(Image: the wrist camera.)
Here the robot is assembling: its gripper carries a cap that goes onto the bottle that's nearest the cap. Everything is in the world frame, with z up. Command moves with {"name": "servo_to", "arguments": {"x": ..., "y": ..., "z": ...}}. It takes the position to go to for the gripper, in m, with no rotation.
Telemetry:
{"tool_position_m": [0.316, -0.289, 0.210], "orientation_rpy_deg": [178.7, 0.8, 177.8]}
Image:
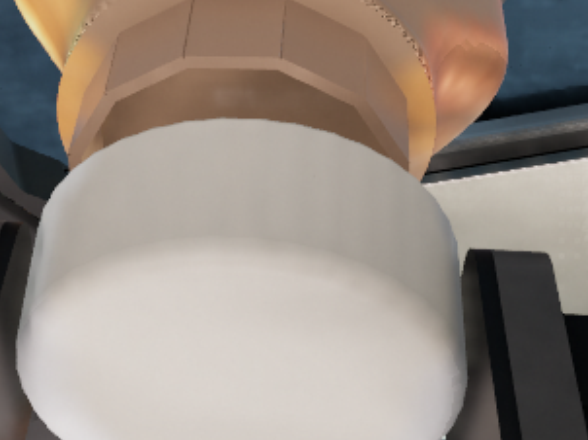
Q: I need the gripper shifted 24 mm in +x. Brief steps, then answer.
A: Now at [0.316, -0.289, 0.210]
Move by [0.024, 0.000, 0.000]
x: 0.316 + 0.024 = 0.340
y: -0.289 + 0.000 = -0.289
z: 0.210 + 0.000 = 0.210
Answer: {"name": "servo_to", "arguments": {"x": 0.340, "y": -0.289, "z": 0.210}}
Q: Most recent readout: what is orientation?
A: [178.7, 0.8, 177.8]
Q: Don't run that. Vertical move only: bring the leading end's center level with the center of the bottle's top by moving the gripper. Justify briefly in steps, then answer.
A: Now at [0.316, -0.289, 0.210]
Move by [0.000, 0.000, -0.010]
x: 0.316 + 0.000 = 0.316
y: -0.289 + 0.000 = -0.289
z: 0.210 - 0.010 = 0.200
Answer: {"name": "servo_to", "arguments": {"x": 0.316, "y": -0.289, "z": 0.200}}
